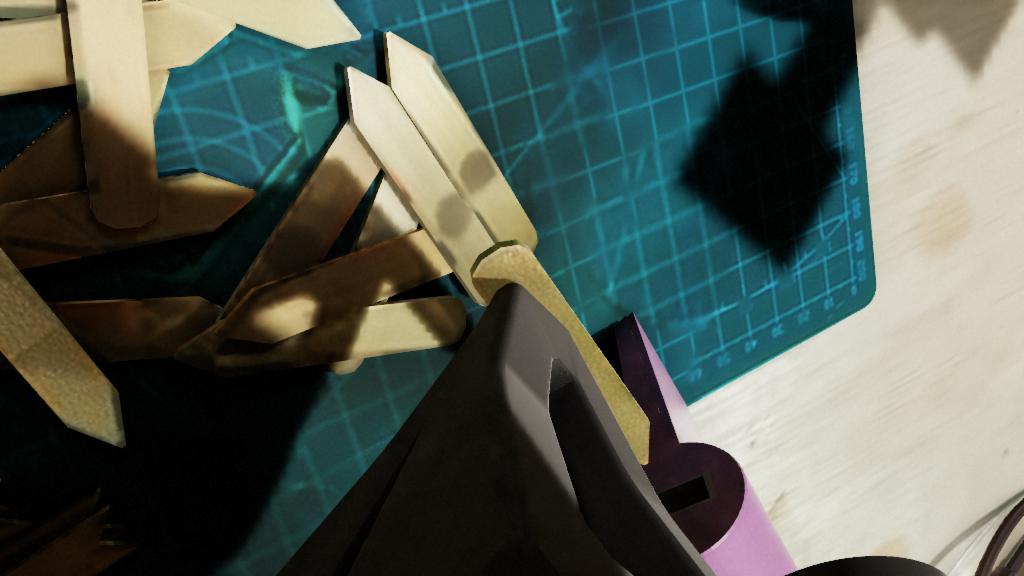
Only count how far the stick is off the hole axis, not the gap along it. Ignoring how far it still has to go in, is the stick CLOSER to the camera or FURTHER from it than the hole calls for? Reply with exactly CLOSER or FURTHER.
FURTHER

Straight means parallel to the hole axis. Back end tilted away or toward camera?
toward

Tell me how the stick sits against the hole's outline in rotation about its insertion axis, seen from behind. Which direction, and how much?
Counterclockwise, 10.8 degrees

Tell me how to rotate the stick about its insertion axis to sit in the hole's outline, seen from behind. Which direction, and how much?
Clockwise, 10.8 degrees

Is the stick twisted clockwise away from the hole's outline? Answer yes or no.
No
